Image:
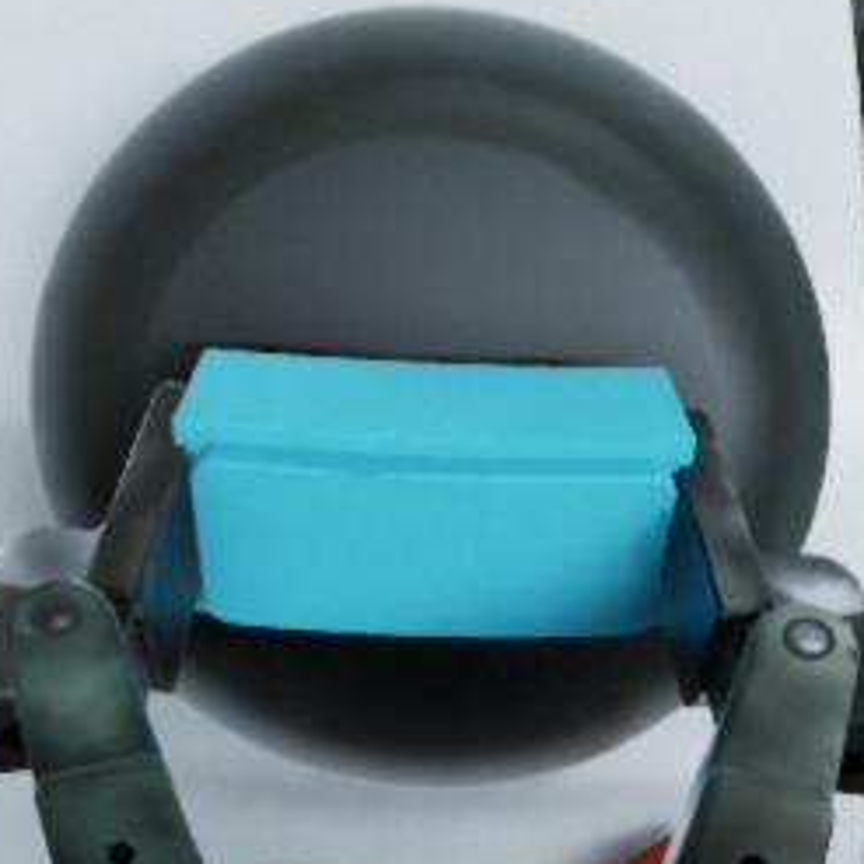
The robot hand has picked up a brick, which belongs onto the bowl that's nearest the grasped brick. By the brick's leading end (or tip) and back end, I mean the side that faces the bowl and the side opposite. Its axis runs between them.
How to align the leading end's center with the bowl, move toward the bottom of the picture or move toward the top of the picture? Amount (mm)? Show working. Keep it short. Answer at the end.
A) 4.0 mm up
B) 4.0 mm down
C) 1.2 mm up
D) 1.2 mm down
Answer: Leading end at (432, 458), bowl at (428, 425)
Gap along the axis ≈ 8.7 mm
Pushed straight on, it lands at (431, 451)
Its miss has a component of 25.5 px toward the bottom of the picture
Scale that way ≈ 6.42 px/mm
Offset = 25.5 / 6.42 = 4.0 mm
Answer: A
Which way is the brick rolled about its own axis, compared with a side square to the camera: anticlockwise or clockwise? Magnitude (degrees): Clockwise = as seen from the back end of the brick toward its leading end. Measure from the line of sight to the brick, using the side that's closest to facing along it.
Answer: Clockwise, 1°
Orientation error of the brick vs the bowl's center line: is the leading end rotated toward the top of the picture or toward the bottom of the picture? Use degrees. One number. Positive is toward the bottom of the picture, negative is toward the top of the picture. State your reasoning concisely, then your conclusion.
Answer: Leading end at (432, 458)
20 mm back along its center line: (431, 544)
If it were straight, that would be at (432, 479)
The difference has a component of 67.4 px toward the bottom of the picture
At about 7.66 px/mm, that's 67.4 / 7.66 = 8.8 mm
Its back end leans asin(8.8 / 20) = 26° that way, so its leading end points toward the top of the picture
Answer: -26
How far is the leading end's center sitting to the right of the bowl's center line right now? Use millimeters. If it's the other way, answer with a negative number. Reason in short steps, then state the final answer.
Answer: Leading end at (432, 458), bowl at (428, 425)
Gap along the axis ≈ 8.7 mm
Pushed straight on, it lands at (431, 451)
Its miss has a component of 3.3 px to the right
Scale that way ≈ 6.6 px/mm
Offset = 3.3 / 6.6 = 0.5 mm
Answer: 0.5
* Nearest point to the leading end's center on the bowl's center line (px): (428, 431)
